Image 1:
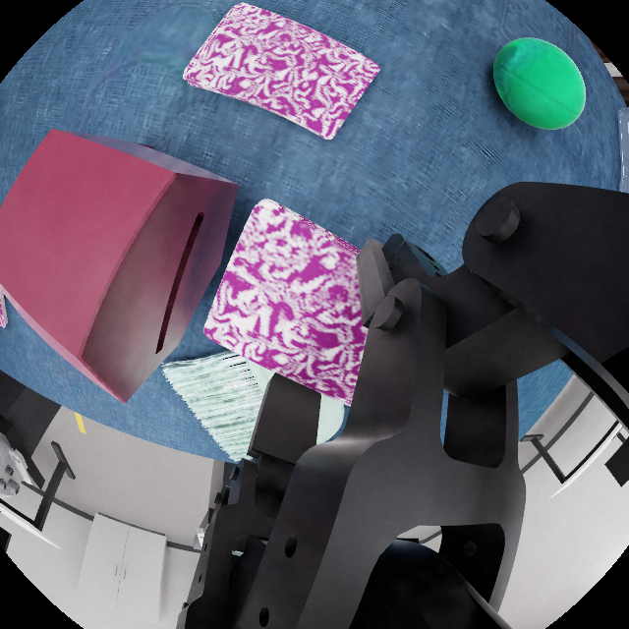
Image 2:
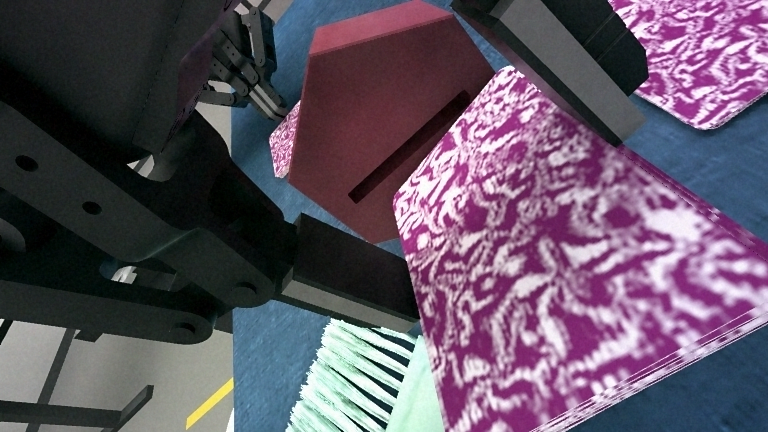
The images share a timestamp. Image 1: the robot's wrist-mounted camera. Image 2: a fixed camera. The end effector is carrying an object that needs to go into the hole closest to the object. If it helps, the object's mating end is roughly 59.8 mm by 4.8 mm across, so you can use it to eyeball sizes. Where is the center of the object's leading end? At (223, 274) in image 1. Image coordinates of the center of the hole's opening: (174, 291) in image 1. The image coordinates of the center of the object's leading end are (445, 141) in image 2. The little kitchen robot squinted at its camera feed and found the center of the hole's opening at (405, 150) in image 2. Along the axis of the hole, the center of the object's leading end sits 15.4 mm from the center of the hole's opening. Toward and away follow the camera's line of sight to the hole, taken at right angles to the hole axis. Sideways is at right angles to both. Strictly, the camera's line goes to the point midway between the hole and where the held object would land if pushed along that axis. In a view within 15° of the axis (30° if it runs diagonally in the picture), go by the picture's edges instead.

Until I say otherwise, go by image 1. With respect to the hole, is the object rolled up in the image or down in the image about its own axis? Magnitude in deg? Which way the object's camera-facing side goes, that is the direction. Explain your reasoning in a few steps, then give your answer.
Across its leading end, its midline runs from (203, 330) to (256, 199)
Matched to the hole, that would run from (198, 337) to (261, 197)
So it's rolled about 12° down in the image
Answer: 12 deg down

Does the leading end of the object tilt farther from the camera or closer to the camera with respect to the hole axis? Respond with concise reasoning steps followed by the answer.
Leading end at (223, 274)
50 mm back along its center line: (351, 342)
If it were straight, that would be at (354, 342)
The difference has a component of 2.3 px farther from the camera
At about 0.91 px/mm, that's 2.3 / 0.91 = 2.5 mm
Its back end leans asin(2.5 / 50) = 3° that way, so its leading end points closer to the camera
Answer: closer

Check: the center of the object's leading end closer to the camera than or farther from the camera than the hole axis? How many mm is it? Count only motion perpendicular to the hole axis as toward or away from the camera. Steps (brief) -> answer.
Image 1: leading end at (223, 274), hole at (174, 291)
Image 2: leading end at (445, 141), hole at (405, 150)
Let g be the gap along the axis, d the offset away from image 1's camera, and s the offset downward in image 1
s ≈ -13.3 mm
In image 1 it looks 11.9 mm out along the axis: 0.94 g + 0.35 d + 0.02 s = 11.9
In image 2 it looks 2.1 mm out along the axis: 0.44 g + 0.89 d - 0.07 s = 2.1
Solving: g = 15.3 mm, d = -6.2 mm
Answer: 6.2 mm closer
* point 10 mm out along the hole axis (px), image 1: (196, 303)
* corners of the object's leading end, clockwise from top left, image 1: (253, 201), (258, 199), (205, 327), (201, 334)
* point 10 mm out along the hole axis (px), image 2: (410, 162)
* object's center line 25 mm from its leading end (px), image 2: (468, 180)
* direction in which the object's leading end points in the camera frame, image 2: [-0.12, -0.60, 0.79]
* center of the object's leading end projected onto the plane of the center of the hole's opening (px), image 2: (435, 125)
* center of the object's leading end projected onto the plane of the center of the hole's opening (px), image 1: (186, 254)

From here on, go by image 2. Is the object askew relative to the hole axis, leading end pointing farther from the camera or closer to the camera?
closer

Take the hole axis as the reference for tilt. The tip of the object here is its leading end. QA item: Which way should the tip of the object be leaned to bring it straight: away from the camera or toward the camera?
The tip should be leaned 3° away from the camera.
